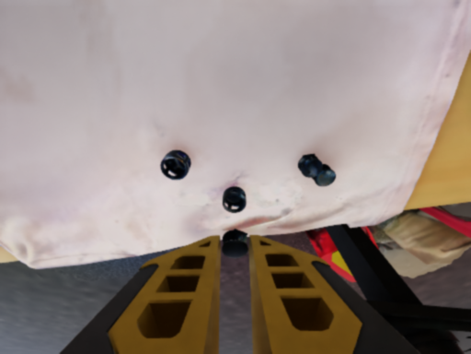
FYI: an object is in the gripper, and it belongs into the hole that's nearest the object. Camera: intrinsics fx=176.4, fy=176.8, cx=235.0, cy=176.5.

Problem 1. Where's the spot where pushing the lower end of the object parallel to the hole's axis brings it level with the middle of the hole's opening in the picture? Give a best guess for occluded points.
(234, 202)
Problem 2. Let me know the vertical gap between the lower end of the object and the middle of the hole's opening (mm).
29.1 mm
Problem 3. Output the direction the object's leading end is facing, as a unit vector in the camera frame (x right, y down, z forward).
[-0.01, -0.53, 0.85]
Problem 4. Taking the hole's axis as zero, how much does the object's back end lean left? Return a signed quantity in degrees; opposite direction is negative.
0
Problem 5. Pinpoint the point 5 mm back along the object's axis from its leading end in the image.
(234, 246)
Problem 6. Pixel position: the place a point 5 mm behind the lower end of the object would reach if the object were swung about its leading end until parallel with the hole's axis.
(234, 246)
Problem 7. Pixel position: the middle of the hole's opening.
(234, 204)
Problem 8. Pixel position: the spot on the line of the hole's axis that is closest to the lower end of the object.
(234, 240)
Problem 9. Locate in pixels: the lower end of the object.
(234, 238)
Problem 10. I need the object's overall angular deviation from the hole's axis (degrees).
1°
